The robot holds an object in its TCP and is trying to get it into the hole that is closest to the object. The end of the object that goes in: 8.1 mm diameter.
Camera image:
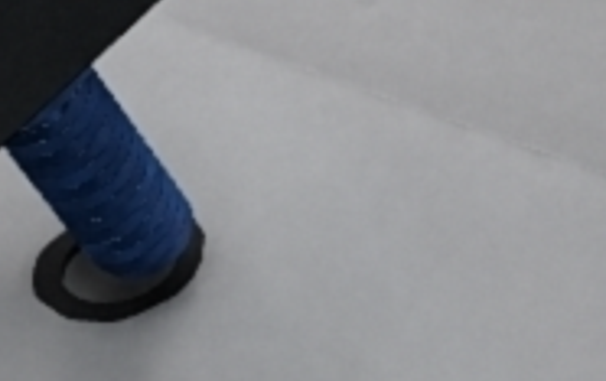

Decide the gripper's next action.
Swing the object's upper end 14.5° to the right and 7.9° further from the camera, pivoting on its leading end. Move the object 2 mm to the left and 2 mm further from the camera. Then push it straight in.
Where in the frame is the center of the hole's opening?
[118, 261]
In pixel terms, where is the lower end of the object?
[142, 234]
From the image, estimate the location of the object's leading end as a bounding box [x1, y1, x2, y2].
[92, 188, 194, 282]
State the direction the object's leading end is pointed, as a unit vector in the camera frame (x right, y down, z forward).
[0.44, 0.55, 0.71]
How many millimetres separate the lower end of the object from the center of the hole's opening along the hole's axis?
4 mm
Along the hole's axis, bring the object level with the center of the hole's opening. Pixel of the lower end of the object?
[153, 271]
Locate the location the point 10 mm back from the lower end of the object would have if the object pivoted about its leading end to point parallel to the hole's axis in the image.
[110, 127]
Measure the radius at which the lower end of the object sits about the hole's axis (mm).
3
